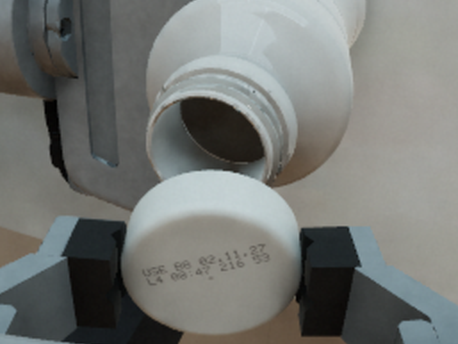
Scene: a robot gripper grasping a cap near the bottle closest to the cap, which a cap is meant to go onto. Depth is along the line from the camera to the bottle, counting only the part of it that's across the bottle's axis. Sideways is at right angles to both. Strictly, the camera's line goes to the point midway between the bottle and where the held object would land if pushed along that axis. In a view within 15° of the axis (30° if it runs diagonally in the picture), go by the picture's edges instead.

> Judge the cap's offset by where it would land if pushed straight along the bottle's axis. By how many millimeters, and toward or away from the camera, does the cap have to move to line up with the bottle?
6.5 mm toward the camera.
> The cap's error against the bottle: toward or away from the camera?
Away
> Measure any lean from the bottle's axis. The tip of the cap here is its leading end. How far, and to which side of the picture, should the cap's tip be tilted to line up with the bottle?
14° to the right
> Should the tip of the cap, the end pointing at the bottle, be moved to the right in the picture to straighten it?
Yes
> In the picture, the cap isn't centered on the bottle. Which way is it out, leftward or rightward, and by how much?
Rightward, 11.9 mm
